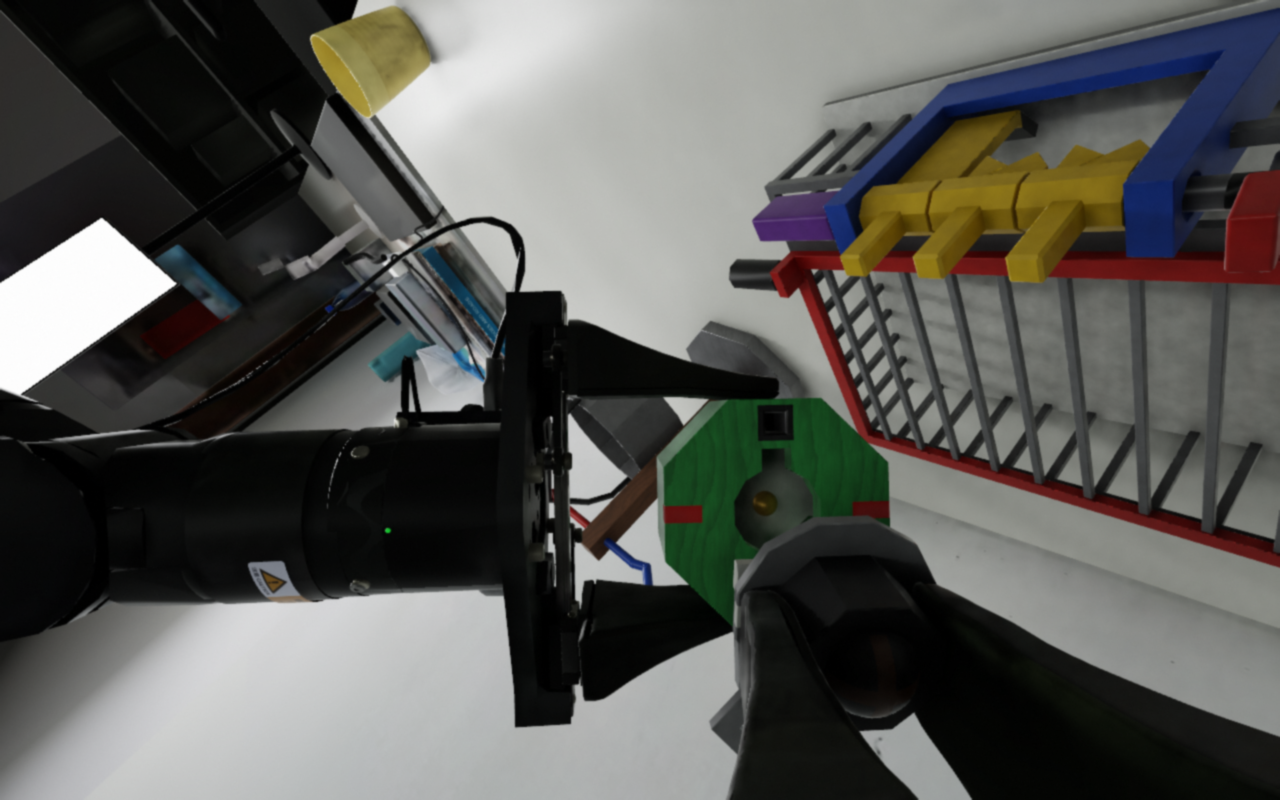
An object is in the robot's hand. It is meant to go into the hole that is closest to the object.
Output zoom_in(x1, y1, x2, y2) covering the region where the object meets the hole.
zoom_in(560, 340, 980, 760)
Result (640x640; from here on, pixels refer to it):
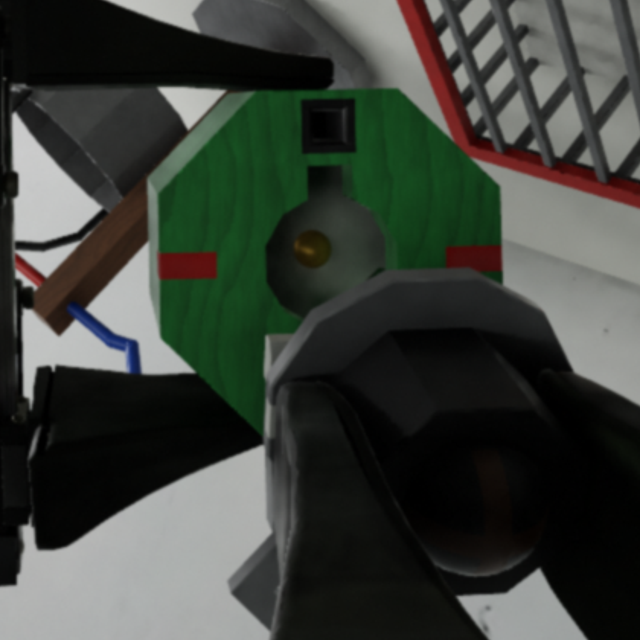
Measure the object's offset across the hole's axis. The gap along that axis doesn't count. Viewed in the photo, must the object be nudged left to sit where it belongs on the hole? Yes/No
No
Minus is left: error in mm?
-2.6 mm
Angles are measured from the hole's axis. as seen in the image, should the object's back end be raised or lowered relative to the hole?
it should be raised.
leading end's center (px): [380, 346]
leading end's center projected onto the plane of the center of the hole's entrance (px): [317, 292]
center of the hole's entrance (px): [331, 263]
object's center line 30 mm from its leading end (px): [466, 494]
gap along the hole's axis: 38.2 mm
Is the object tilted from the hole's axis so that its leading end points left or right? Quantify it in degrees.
left, 2°
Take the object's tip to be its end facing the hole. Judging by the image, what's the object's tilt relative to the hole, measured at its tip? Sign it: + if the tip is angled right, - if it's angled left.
-2°
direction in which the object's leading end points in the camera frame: [-0.05, -0.29, 0.95]
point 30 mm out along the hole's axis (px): [380, 296]
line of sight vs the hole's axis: 17°
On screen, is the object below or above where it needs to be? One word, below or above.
below
